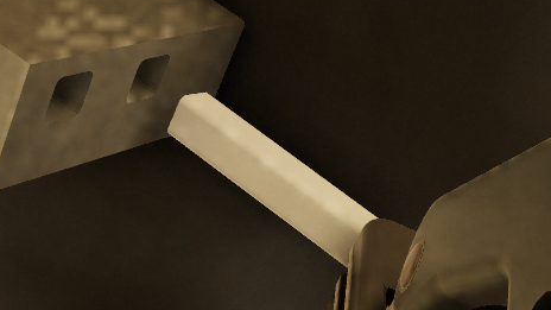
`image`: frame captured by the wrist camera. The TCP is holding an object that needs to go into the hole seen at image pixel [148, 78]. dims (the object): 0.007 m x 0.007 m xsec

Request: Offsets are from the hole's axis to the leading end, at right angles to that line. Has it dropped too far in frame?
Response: Yes
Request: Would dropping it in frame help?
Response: No
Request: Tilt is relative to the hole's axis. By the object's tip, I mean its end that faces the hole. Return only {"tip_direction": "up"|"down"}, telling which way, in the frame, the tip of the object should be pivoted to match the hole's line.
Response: {"tip_direction": "down"}
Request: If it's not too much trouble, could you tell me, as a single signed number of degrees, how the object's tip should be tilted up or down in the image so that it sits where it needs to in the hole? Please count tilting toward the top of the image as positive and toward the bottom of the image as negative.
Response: -2°
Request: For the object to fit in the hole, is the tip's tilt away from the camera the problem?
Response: Yes
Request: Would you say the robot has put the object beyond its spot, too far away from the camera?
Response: Yes
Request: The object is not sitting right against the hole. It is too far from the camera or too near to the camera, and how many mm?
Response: Too far from the camera, by 6.4 mm.
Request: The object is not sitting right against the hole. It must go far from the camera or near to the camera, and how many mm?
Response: Near to the camera, by 6.4 mm.
